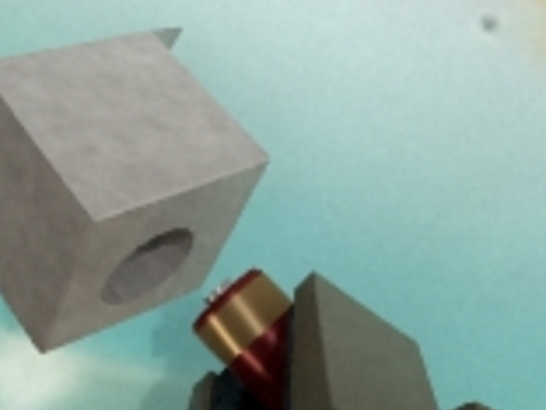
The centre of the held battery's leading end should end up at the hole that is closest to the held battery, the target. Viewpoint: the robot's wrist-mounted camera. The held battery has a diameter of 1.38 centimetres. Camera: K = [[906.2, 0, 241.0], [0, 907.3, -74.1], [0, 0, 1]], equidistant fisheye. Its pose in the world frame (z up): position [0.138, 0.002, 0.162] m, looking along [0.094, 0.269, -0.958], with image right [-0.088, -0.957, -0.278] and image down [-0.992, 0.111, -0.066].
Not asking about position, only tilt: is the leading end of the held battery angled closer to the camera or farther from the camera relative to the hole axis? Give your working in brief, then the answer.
If it were straight, the held battery would be seen about 71° from end-on
It's seen about 84° from end-on
Its tail end leans 84 - 71 = 13° farther from the camera, so its leading end points closer to the camera
=> Closer

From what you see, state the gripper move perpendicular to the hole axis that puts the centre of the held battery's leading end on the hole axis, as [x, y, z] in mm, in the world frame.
[-3.4, 4.2, 2.1]
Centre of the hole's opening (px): x=148, y=267
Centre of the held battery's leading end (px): x=216, y=289
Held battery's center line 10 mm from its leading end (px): x=263, y=337
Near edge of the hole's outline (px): x=133, y=250
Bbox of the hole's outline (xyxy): [101, 228, 193, 305]
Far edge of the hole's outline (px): x=162, y=283
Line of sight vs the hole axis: 68 degrees
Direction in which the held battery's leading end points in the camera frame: [-0.69, -0.63, 0.35]
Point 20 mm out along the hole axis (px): x=229, y=364

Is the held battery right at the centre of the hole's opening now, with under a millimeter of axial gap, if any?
No
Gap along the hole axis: 9.8 mm
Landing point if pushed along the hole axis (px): x=176, y=243
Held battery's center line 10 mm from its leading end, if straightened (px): x=259, y=338
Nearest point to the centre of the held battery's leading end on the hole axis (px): x=187, y=314
